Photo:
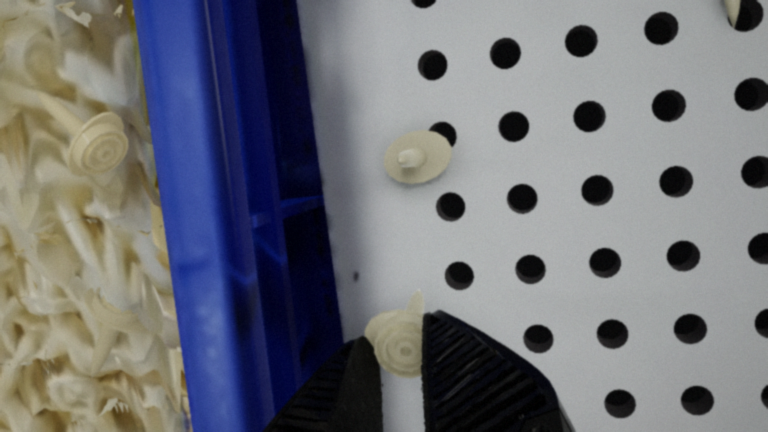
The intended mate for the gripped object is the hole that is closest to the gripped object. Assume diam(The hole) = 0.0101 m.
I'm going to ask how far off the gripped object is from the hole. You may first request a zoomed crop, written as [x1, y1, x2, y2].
[380, 240, 500, 360]
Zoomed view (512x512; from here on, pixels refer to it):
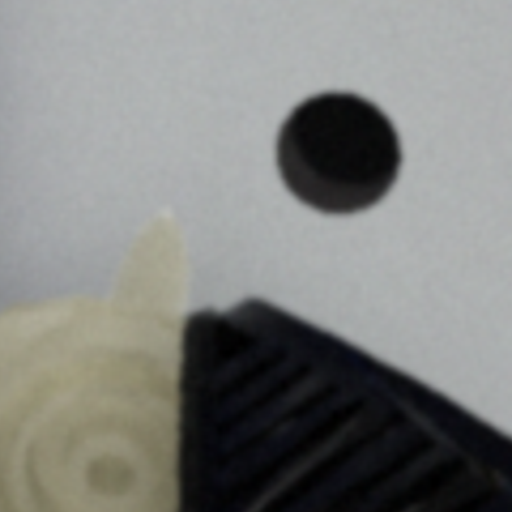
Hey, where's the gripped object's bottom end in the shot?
(168, 207)
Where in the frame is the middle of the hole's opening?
(338, 153)
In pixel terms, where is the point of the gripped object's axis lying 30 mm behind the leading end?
(125, 406)
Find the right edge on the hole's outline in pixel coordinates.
(401, 156)
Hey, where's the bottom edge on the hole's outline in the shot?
(337, 214)
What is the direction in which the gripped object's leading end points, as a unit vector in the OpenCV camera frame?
[0.14, -0.32, 0.94]
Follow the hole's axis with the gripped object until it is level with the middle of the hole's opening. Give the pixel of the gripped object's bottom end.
(223, 133)
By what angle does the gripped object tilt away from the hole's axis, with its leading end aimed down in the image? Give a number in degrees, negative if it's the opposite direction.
-12
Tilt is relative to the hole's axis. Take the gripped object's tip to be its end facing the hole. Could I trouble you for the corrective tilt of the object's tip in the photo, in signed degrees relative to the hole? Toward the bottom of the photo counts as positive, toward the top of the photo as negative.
+12°
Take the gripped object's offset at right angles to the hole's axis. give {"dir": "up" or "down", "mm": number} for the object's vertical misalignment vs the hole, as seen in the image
{"dir": "up", "mm": 1.3}
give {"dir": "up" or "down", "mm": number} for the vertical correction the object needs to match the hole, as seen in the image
{"dir": "down", "mm": 1.3}
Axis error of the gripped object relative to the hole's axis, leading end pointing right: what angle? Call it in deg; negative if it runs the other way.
-4
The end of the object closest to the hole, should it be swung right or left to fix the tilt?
It should be swung right.
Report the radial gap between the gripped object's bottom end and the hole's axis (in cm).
0.96 cm
